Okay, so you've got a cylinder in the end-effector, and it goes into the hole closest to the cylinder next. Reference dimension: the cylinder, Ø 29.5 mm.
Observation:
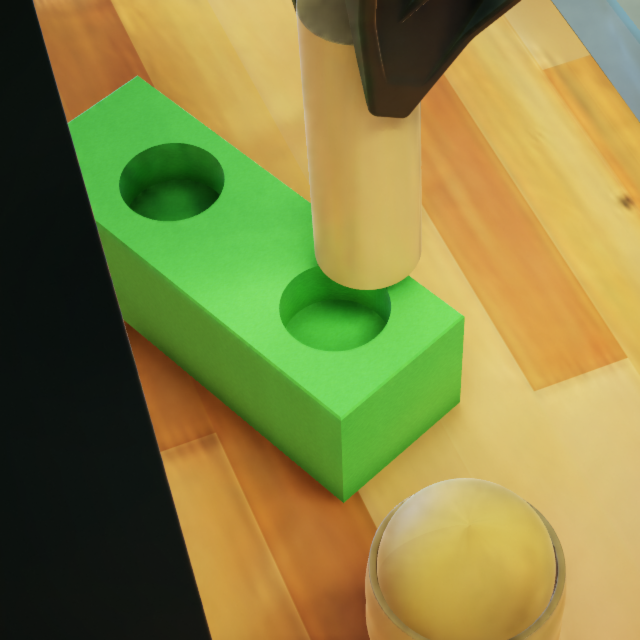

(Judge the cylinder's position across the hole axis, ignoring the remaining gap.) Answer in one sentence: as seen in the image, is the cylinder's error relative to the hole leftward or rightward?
Its error is rightward.
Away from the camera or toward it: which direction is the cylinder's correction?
Toward the camera.
